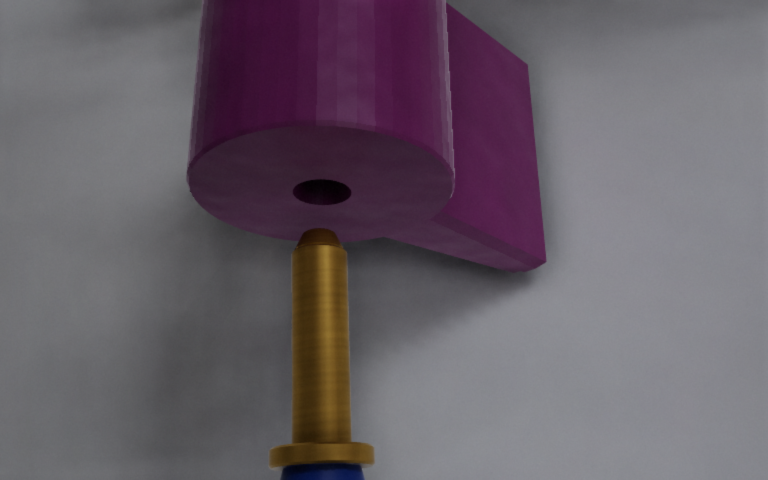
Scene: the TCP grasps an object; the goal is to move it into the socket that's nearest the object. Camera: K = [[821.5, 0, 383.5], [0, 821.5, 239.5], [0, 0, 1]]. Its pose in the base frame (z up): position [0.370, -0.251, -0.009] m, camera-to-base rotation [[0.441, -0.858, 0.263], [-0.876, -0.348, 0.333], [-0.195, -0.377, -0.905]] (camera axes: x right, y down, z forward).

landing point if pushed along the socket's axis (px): (319, 193)
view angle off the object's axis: 70°
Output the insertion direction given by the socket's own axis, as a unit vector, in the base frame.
[0.89, 0.46, 0.00]
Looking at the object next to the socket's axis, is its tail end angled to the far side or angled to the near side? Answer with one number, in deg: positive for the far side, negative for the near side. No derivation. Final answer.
3
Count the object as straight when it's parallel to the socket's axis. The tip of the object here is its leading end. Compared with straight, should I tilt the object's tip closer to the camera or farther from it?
Farther from the camera.
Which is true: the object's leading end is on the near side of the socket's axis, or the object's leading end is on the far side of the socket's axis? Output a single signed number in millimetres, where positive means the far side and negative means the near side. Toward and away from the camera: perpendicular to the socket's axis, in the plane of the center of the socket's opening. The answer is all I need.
0
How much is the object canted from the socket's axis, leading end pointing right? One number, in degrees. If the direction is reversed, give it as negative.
-2
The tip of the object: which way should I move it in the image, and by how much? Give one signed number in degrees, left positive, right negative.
-2°
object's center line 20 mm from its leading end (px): (320, 369)
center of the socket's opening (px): (322, 192)
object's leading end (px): (319, 232)
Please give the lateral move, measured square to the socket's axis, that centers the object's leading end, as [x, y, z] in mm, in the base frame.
[0.2, -0.3, 0.1]
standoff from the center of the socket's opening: 6 mm
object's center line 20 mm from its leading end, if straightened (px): (316, 368)
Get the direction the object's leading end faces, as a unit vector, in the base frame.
[0.88, 0.47, 0.05]
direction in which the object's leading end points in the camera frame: [-0.04, -0.94, 0.34]
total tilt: 3°
